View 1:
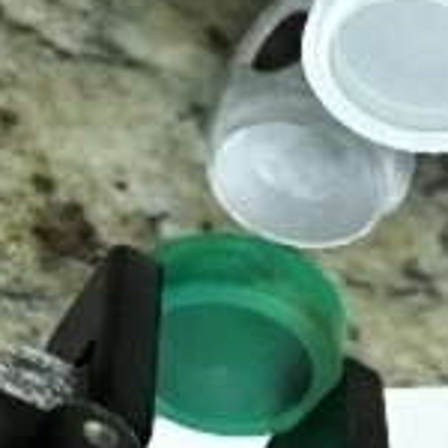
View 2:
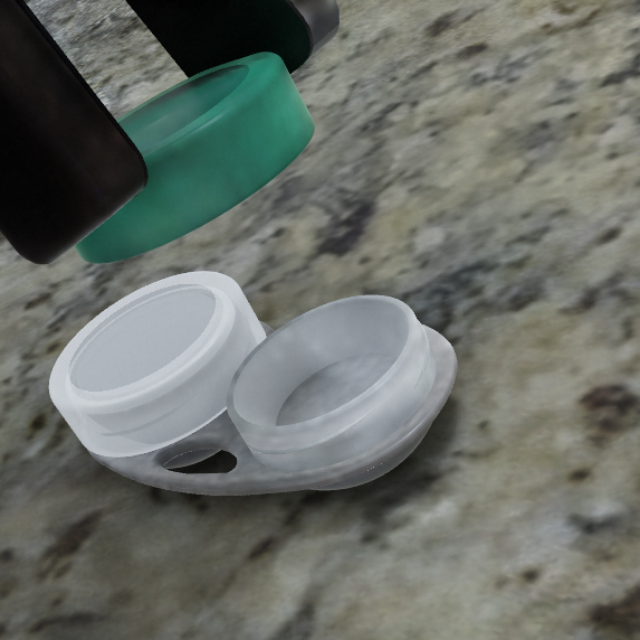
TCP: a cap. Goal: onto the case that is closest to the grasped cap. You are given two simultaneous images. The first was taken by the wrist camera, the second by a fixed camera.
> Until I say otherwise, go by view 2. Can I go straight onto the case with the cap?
No. Swing the cap's back end 8° towards the camera, pivoting on its leading end. Shift the cap 3 mm right and 1 mm away from the camera. Then slide it straight on.
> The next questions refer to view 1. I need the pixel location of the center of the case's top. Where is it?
(294, 185)
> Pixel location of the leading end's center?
(231, 314)
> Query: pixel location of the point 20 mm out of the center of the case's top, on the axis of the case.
(260, 286)
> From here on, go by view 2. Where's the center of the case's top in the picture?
(318, 360)
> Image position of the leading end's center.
(197, 190)
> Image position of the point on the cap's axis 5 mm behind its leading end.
(175, 151)
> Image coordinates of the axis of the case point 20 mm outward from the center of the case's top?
(247, 230)
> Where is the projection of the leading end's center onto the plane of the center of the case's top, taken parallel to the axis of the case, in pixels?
(301, 374)
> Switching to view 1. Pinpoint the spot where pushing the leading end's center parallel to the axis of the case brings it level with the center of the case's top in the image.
(280, 172)
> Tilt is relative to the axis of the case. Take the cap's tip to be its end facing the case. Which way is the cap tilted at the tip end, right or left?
Left
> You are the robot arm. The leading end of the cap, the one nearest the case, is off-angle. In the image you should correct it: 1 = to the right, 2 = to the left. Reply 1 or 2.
1
